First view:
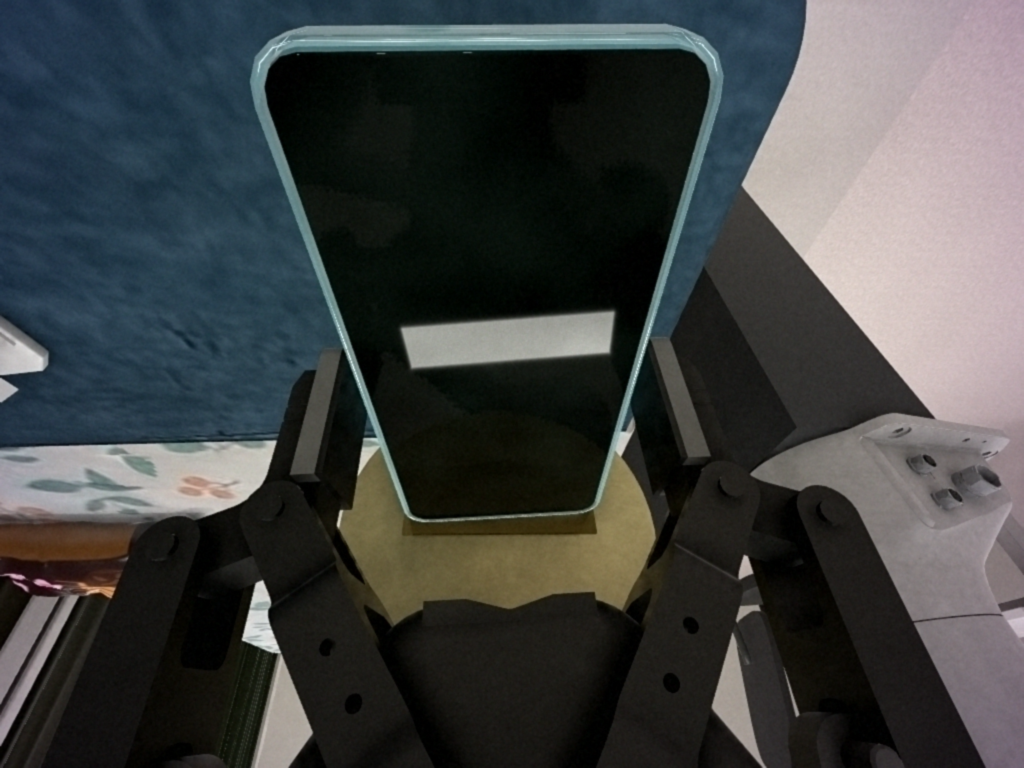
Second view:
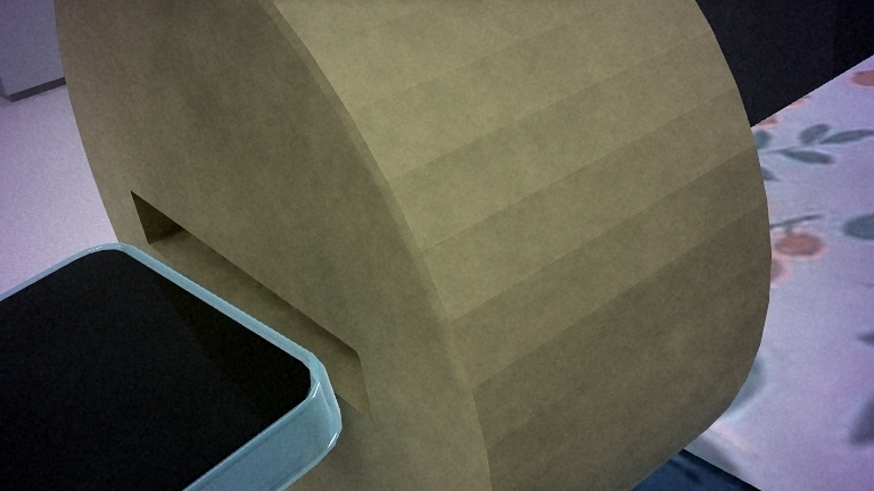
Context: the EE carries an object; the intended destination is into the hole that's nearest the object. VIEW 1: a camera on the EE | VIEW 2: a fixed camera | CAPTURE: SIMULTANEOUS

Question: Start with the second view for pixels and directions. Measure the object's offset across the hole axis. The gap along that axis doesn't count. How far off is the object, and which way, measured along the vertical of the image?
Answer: 3.1 mm toward the bottom

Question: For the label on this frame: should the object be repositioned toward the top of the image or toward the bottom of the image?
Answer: Top

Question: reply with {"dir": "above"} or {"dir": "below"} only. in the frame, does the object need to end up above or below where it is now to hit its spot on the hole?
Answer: {"dir": "above"}

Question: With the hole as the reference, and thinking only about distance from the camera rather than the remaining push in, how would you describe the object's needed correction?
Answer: Closer to the camera

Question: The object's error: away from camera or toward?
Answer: Away from the camera.

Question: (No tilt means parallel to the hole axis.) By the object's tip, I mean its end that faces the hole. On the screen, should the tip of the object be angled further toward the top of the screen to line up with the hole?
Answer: No
